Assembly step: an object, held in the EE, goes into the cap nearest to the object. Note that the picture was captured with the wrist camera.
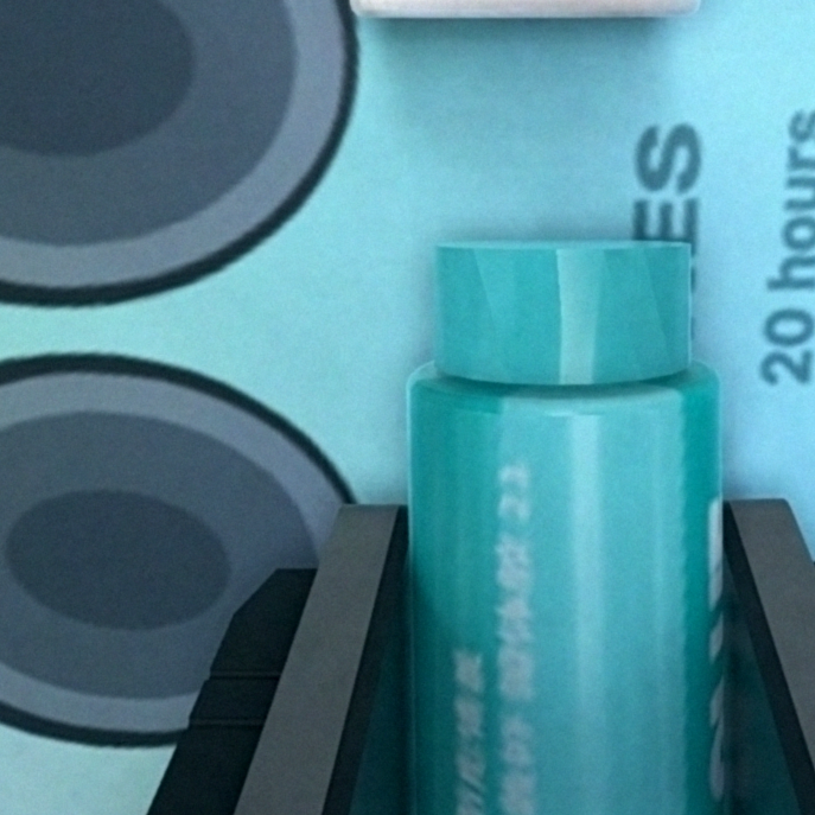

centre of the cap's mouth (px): [525, 16]
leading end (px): [561, 242]
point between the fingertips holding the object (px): [565, 638]
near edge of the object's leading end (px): [564, 248]
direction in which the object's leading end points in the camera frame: [-0.01, -1.00, -0.03]
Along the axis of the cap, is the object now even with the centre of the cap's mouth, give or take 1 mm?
no
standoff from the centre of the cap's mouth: 18.0 mm
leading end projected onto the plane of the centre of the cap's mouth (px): [561, 16]
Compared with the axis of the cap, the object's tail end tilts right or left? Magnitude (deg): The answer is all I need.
0°
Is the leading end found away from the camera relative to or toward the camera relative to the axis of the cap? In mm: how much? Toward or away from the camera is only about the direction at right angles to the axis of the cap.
Unclear from this view: somewhere between 11.0 mm toward and 7.0 mm away. I'd look again from closer, or from another side.
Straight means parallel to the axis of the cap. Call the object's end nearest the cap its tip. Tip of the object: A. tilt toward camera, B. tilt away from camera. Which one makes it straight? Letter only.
A
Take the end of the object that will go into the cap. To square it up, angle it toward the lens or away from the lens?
Toward the lens
